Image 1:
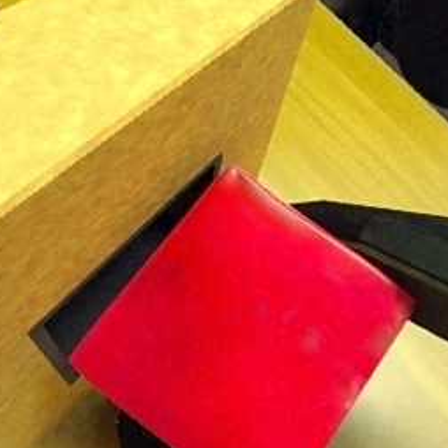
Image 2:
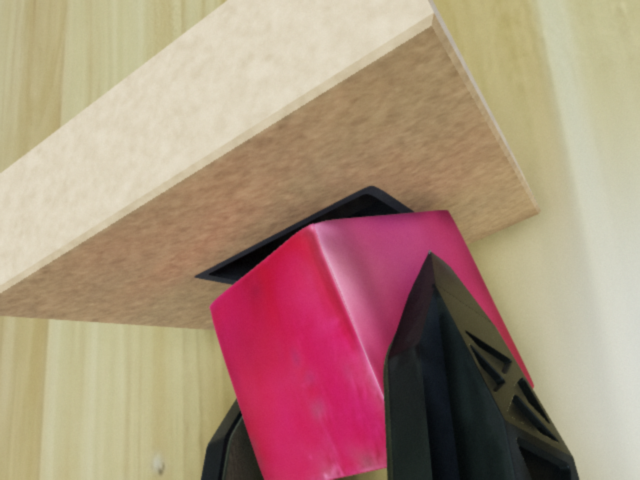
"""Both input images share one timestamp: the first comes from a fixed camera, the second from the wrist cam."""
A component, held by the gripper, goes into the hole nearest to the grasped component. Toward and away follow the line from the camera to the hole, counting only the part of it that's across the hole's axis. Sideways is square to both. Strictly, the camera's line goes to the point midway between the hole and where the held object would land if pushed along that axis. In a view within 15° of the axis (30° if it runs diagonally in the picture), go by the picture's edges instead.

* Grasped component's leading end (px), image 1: (172, 254)
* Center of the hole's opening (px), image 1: (144, 272)
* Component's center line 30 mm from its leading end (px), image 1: (294, 348)
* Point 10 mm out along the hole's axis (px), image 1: (181, 302)
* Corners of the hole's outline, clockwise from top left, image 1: (42, 324), (217, 160), (201, 243), (77, 377)
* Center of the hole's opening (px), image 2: (330, 253)
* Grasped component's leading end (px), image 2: (328, 256)
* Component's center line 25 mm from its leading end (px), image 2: (373, 369)
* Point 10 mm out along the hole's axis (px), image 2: (342, 292)
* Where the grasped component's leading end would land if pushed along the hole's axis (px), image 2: (322, 239)
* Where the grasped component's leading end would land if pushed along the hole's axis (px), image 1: (156, 242)
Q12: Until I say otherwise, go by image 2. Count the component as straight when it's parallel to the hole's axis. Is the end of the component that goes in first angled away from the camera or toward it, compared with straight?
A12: toward
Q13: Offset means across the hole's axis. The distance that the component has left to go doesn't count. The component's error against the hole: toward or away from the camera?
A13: Toward
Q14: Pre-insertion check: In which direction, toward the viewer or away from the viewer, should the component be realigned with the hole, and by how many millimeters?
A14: Away from the viewer, 10.0 mm
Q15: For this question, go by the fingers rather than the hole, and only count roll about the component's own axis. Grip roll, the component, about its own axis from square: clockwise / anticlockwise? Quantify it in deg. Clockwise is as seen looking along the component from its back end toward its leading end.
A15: Anticlockwise, 7.4 degrees
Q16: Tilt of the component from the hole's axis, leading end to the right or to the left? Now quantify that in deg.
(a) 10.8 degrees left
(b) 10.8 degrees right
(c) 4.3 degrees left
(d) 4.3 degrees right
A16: c
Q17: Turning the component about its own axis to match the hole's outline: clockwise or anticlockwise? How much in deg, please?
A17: Clockwise, 22.2 degrees
